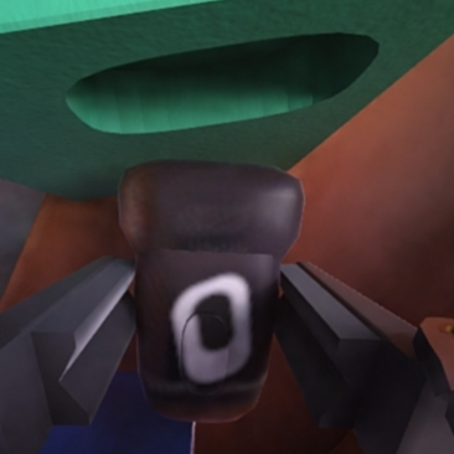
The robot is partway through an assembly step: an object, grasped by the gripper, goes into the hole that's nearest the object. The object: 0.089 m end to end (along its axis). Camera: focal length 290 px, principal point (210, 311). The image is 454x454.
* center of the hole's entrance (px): (218, 94)
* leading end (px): (213, 164)
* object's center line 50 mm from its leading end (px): (205, 321)
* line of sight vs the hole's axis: 68 deg
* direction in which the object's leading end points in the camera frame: [0.06, -0.93, -0.37]
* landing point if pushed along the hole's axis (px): (210, 138)
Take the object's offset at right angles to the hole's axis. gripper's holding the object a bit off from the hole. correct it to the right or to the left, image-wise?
to the right
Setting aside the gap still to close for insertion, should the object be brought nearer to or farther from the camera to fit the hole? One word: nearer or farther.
nearer
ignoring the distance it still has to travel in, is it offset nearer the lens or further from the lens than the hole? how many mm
further from the lens, 25.2 mm
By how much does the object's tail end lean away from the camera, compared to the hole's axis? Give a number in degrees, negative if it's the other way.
7
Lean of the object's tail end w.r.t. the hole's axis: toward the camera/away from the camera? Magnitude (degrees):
away, 7 deg
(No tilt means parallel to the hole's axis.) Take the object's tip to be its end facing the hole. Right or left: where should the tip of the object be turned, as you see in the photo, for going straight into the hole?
left
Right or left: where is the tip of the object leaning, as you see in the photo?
right
